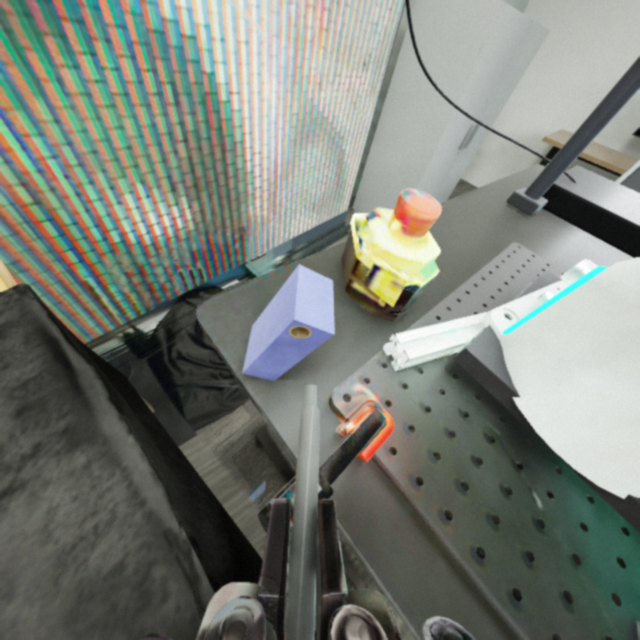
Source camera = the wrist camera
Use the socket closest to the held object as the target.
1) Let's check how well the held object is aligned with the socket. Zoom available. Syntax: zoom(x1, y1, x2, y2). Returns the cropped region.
zoom(240, 280, 400, 440)
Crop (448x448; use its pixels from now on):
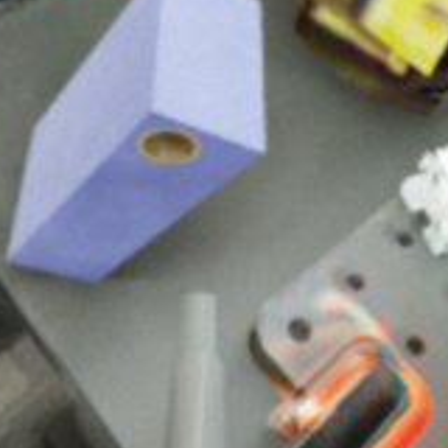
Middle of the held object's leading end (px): [200, 298]
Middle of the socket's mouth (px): [168, 146]
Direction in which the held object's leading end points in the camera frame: [0.03, -0.80, 0.60]
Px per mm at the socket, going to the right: 4.5
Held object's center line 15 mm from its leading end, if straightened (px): [197, 378]
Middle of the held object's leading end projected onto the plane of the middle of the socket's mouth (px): [204, 152]
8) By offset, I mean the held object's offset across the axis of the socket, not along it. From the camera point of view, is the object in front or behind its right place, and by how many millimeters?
Behind, 1.8 mm
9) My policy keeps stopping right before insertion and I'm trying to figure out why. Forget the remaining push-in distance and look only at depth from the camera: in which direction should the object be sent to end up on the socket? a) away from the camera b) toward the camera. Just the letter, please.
b
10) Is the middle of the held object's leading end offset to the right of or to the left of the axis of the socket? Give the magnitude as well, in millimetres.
8.0 mm right
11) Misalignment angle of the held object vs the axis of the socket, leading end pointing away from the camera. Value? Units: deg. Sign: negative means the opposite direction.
0
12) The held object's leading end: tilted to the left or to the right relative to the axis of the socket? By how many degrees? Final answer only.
1° right
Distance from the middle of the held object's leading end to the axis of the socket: 8.2 mm
